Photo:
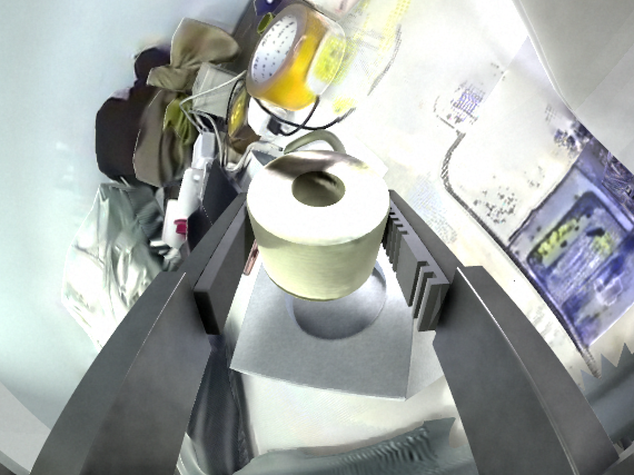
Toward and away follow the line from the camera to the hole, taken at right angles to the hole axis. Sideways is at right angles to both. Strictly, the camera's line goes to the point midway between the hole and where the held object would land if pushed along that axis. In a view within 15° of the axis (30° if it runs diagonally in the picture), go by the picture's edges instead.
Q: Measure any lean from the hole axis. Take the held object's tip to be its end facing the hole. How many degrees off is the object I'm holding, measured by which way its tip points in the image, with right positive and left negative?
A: -15°

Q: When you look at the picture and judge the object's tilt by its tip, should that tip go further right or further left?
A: The tip should go further right.

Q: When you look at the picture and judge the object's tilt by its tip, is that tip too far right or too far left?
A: The tip is too far left.

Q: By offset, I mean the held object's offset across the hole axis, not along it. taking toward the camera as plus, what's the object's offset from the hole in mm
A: -2.5 mm

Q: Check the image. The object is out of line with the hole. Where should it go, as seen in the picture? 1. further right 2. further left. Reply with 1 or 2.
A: 2

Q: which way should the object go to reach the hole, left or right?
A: left

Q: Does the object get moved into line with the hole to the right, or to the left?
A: left
